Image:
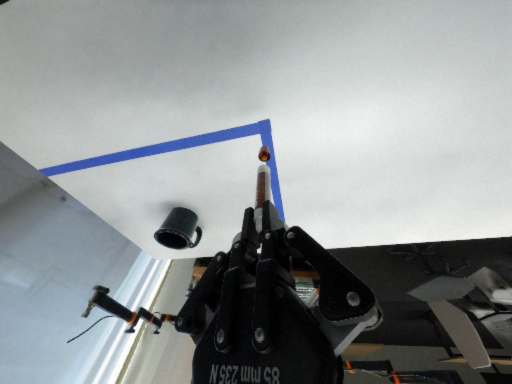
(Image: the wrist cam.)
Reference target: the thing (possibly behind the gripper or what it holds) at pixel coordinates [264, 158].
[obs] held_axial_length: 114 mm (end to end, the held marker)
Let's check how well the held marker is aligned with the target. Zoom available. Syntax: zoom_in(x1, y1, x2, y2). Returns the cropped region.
zoom_in(210, 110, 310, 210)
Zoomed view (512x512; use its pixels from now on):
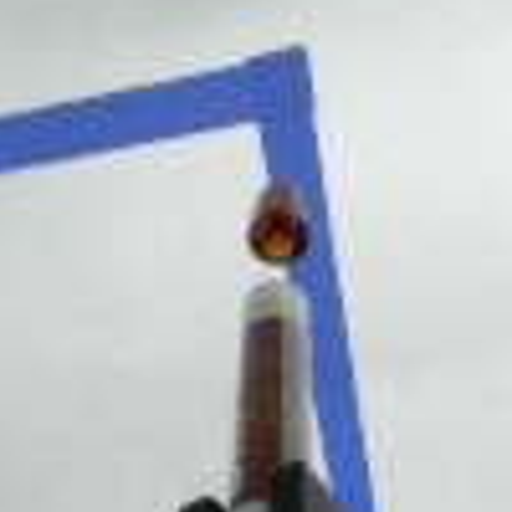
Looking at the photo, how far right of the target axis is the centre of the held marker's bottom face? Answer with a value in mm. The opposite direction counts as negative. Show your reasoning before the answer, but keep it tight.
Leading end at (276, 306), target at (278, 247)
Gap along the axis ≈ 28.8 mm
Pushed straight on, it lands at (277, 253)
Its miss has a component of 1.0 px left
Scale that way ≈ 3.35 px/mm
Offset = 1.0 / 3.35 = 0.3 mm
=> -0.3
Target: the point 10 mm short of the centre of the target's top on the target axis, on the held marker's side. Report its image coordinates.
(278, 264)
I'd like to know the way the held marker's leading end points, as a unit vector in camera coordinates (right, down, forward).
[0.05, -0.65, 0.76]
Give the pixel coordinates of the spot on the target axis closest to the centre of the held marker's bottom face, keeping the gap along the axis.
(277, 300)
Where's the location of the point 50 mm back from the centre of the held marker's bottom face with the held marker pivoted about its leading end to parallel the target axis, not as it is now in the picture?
(273, 428)
